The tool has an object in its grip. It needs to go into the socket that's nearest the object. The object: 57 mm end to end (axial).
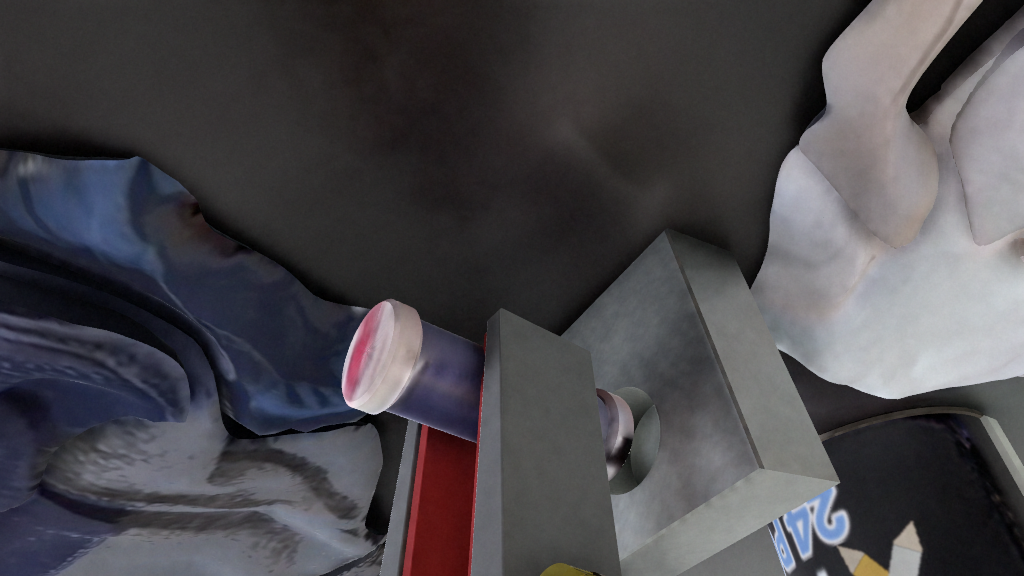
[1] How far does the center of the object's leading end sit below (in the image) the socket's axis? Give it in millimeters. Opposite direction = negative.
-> 1.1
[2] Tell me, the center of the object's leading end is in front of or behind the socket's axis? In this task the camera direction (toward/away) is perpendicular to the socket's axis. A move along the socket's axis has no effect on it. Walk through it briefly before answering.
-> Leading end at (600, 441), socket at (620, 440)
Gap along the axis ≈ 12.6 mm
Pushed straight in, it lands at (643, 449)
Its miss has a component of 23.3 px toward the viewer
Scale that way ≈ 2.81 px/mm
Offset = 23.3 / 2.81 = 8.3 mm
So: in front
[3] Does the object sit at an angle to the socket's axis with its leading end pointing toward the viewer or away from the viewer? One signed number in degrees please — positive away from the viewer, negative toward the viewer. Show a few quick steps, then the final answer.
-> Leading end at (600, 441)
50 mm back along its center line: (401, 383)
If it were straight, that would be at (392, 405)
The difference has a component of 3.1 px toward the viewer
At about 2.0 px/mm, that's 3.1 / 2.0 = 1.6 mm
Its back end leans asin(1.6 / 50) = 2° that way, so its leading end points away from the viewer
So: 2
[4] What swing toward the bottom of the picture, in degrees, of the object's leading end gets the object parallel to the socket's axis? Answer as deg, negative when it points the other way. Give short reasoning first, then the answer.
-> Leading end at (600, 441)
50 mm back along its center line: (401, 383)
If it were straight, that would be at (392, 405)
The difference has a component of 22.8 px toward the top of the picture
At about 5.38 px/mm, that's 22.8 / 5.38 = 4.2 mm
Its back end leans asin(4.2 / 50) = 5° that way, so its leading end points toward the bottom of the picture
So: -5
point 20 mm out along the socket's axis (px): (552, 427)
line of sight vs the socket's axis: 50°
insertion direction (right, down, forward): [0.84, 0.24, 0.48]
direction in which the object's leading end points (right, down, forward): [0.81, 0.32, 0.49]
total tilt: 5°
